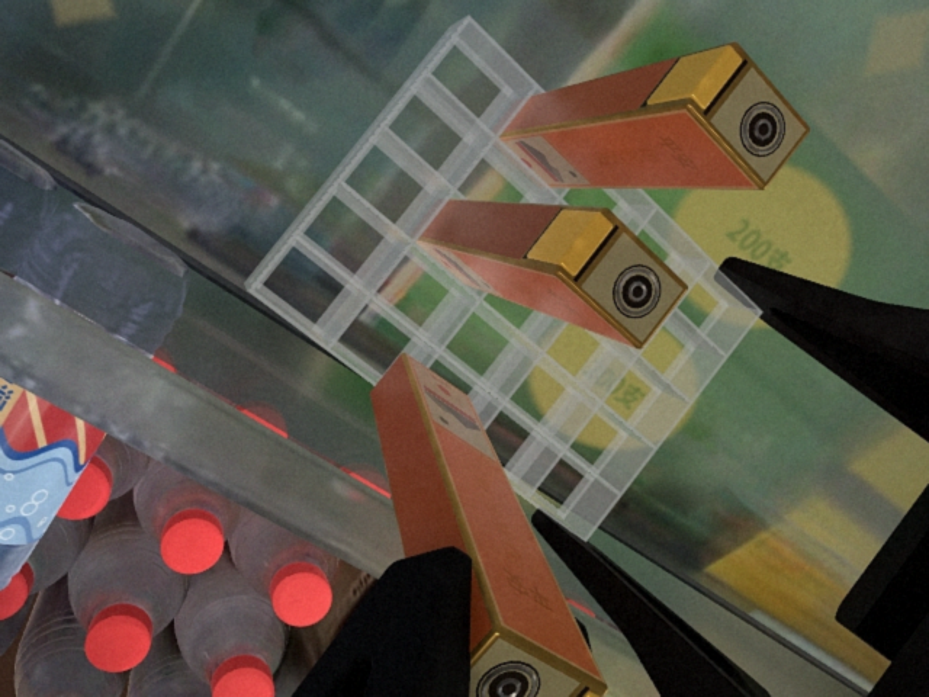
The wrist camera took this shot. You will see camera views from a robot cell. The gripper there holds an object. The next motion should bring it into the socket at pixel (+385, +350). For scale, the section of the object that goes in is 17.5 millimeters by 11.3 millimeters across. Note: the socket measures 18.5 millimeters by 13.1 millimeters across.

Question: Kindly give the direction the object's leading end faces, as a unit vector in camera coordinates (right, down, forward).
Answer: [-0.19, -0.36, 0.91]
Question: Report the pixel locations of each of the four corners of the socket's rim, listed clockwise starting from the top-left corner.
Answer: (371, 298), (437, 351), (399, 399), (331, 348)
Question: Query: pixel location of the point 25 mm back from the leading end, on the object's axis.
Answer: (440, 454)
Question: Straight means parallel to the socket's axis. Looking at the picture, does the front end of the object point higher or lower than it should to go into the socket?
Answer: higher
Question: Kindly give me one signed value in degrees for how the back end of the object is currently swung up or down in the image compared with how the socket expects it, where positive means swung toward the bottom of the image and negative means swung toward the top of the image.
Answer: +10°
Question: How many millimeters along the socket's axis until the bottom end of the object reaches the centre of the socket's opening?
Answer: 11.3 mm
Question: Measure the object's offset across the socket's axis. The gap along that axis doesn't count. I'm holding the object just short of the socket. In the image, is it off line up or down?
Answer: down
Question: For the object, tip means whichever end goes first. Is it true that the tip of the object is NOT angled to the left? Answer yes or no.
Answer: yes
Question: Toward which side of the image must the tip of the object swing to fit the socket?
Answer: Left
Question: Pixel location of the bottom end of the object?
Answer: (419, 395)
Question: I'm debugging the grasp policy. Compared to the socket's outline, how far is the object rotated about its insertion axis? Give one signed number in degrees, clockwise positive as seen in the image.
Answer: -3°
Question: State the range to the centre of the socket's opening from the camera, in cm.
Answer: 17.4 cm
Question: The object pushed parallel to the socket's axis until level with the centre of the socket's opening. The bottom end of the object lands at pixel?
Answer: (406, 382)
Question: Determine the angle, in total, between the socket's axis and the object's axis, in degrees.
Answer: 12
